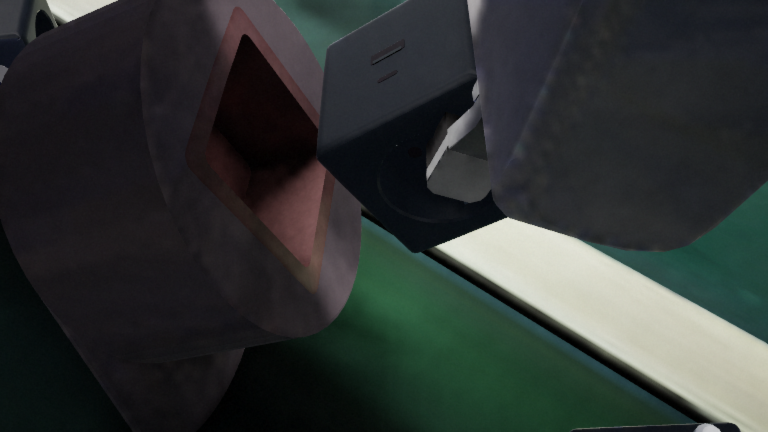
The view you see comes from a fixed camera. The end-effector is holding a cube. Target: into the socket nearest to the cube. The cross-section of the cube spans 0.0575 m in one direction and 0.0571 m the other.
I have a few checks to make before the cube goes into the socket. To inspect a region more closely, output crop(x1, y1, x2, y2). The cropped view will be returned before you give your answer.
crop(160, 0, 550, 390)
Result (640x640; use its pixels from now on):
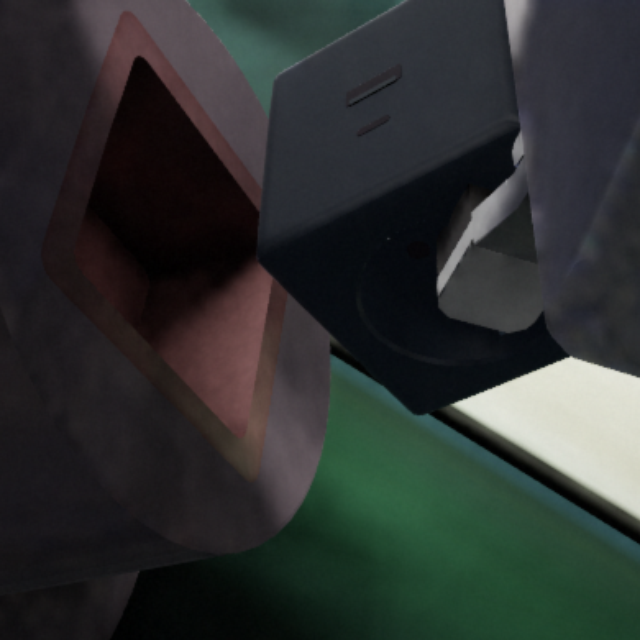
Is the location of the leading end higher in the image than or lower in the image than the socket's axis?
Lower
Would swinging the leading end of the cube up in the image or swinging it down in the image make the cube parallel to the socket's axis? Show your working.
Leading end at (338, 250)
30 mm back along its center line: (461, 190)
If it were straight, that would be at (470, 212)
The difference has a component of 24.1 px up in the image
At about 5.02 px/mm, that's 24.1 / 5.02 = 4.8 mm
Its rear end leans asin(4.8 / 30) = 9° that way, so its leading end points down in the image
So: Up
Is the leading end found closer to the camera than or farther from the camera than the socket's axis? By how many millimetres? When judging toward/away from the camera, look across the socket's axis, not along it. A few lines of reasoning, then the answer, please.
Leading end at (338, 250), socket at (190, 247)
Gap along the axis ≈ 21.3 mm
Pushed straight in, it lands at (250, 275)
Its miss has a component of 49.2 px farther from the camera
Scale that way ≈ 2.27 px/mm
Offset = 49.2 / 2.27 = 21.7 mm
So: Farther, 21.7 mm
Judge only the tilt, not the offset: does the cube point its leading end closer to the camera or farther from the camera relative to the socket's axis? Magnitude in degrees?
Farther, 2°
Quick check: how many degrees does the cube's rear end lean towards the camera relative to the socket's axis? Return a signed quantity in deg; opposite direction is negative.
2
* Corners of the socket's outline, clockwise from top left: (136, 46), (279, 238), (244, 445), (68, 259)
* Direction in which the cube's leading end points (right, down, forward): [-0.83, 0.36, 0.42]
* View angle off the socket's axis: 61°
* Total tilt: 9°
